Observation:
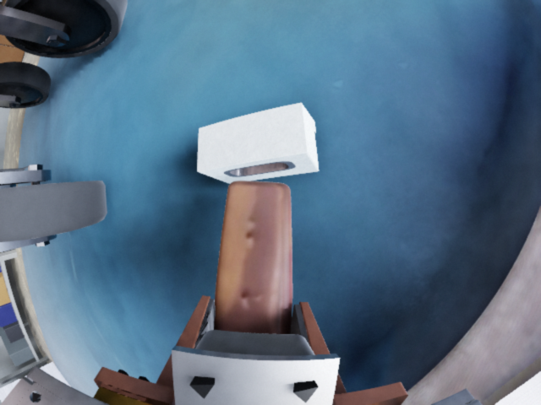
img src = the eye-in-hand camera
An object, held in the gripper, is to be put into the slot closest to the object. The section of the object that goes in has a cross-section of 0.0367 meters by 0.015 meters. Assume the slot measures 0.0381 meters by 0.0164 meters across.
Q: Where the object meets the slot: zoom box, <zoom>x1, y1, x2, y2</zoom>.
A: <zoom>60, 105, 360, 405</zoom>
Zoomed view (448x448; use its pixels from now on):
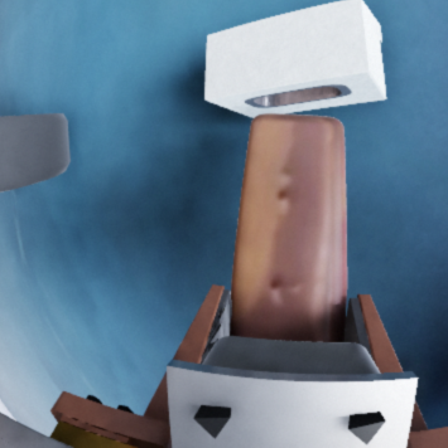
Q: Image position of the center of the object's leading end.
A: (298, 117)
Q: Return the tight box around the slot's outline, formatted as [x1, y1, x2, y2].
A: [253, 86, 341, 106]
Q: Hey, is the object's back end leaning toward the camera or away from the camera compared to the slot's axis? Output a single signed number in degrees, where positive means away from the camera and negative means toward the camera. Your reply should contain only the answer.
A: -7
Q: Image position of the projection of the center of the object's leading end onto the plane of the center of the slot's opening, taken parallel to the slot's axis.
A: (296, 89)
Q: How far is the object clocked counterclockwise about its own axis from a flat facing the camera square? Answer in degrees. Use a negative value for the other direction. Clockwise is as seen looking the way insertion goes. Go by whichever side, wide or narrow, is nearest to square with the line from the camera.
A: 1
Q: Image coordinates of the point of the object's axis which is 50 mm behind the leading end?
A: (290, 249)
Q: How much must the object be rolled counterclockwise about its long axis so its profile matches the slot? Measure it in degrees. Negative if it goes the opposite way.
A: 23
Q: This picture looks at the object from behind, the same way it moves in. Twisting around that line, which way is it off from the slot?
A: Clockwise.
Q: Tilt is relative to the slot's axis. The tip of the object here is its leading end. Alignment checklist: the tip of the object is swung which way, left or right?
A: right
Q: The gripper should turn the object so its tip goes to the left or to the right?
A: So the tip goes to the left.
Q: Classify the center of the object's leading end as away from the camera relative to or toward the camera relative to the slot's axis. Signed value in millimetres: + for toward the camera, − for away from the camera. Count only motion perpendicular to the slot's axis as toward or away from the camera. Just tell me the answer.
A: 11
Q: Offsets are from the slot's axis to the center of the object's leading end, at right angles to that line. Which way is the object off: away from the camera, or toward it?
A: toward
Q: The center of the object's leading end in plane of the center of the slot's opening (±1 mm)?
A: no
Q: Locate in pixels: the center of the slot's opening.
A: (296, 97)
